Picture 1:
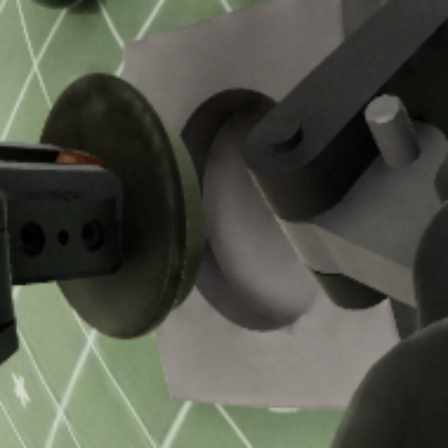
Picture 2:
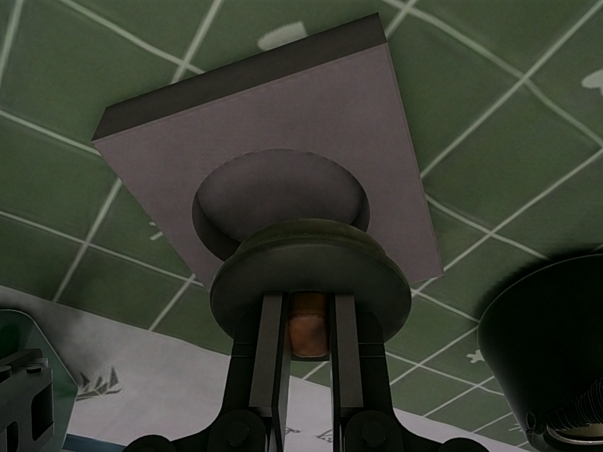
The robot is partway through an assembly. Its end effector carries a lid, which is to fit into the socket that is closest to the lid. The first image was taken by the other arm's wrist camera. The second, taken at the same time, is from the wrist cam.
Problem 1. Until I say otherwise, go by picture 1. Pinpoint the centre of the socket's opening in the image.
(241, 209)
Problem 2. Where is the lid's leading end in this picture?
(139, 209)
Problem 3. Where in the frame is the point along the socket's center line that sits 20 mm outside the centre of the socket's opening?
(186, 205)
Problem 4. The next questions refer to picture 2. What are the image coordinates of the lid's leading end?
(310, 273)
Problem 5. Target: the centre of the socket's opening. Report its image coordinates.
(281, 220)
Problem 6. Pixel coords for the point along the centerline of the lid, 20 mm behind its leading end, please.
(309, 328)
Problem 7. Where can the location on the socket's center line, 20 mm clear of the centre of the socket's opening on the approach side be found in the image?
(281, 263)
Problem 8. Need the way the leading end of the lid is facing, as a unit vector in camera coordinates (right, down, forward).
[0.02, -0.71, 0.70]
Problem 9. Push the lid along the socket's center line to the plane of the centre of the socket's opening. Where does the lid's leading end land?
(307, 211)
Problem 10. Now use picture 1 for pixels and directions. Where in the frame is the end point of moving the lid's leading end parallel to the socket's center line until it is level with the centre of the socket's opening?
(216, 215)
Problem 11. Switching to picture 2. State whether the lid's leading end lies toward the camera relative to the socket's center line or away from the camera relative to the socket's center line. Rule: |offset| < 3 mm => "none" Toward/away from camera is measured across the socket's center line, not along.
Toward
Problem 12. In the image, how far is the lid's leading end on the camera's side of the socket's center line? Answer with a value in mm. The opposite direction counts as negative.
4.0
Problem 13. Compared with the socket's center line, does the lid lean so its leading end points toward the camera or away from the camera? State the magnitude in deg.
Toward, 1°
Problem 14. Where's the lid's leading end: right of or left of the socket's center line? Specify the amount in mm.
Right, 9.3 mm
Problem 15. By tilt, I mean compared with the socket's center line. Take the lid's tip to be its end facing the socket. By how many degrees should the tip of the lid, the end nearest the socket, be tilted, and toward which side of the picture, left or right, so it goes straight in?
2° to the left
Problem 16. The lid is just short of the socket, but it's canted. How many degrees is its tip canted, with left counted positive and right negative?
-2°
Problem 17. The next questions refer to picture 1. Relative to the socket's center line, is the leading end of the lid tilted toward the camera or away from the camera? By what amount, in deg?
Away, 2°
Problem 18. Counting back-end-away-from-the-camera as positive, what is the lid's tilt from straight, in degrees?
-2 degrees
